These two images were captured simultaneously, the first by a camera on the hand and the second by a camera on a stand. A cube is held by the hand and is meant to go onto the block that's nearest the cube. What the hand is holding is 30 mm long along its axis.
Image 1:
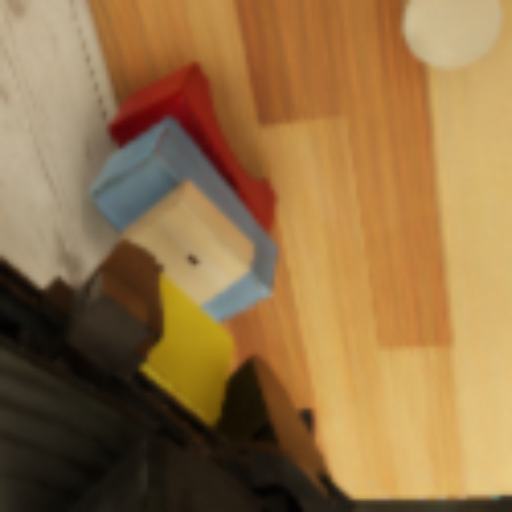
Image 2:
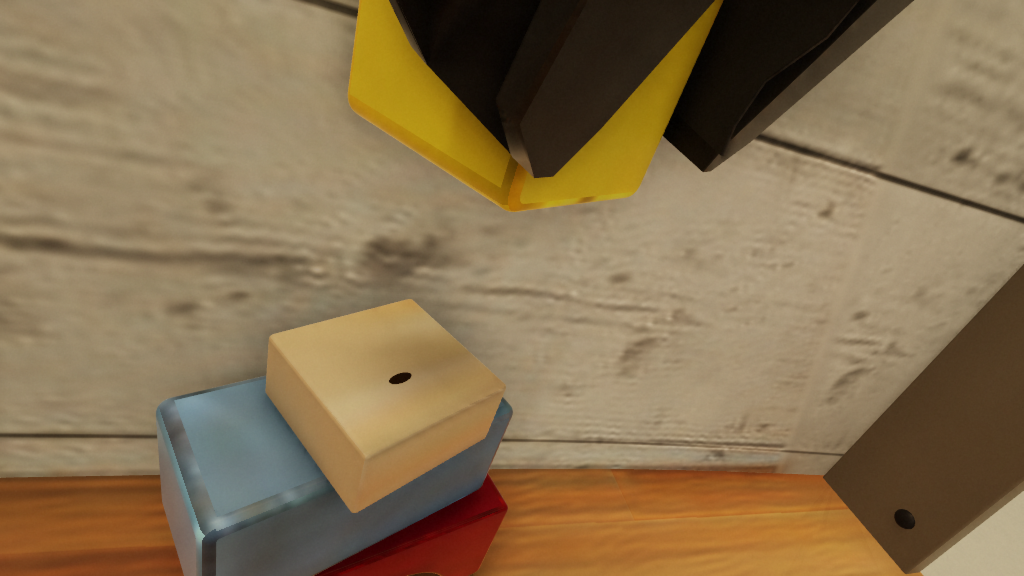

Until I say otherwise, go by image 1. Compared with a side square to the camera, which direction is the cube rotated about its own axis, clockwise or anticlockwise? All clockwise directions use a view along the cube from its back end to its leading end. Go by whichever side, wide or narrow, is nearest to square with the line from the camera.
Clockwise
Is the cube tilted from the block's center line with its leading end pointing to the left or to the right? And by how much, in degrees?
1° right
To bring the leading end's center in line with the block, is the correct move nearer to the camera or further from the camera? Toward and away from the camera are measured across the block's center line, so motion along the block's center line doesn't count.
Further
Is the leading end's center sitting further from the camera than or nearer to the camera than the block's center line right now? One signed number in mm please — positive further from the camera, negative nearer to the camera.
-7
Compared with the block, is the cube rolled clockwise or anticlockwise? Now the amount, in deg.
1° anticlockwise
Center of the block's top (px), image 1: [179, 264]
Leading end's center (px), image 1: [155, 331]
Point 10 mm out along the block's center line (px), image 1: [172, 284]
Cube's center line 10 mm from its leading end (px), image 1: [146, 357]
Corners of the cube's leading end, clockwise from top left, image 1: [75, 324], [154, 262], [237, 338], [157, 394]
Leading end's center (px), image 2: [496, 158]
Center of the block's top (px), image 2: [393, 360]
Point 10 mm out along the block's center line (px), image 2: [404, 314]
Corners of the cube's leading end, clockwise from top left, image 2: [341, 111], [492, 122], [636, 200], [504, 219]
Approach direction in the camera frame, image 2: [-0.30, 0.82, 0.49]
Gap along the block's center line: 40 mm
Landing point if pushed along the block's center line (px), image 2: [431, 376]
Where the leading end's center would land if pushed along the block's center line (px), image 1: [185, 244]
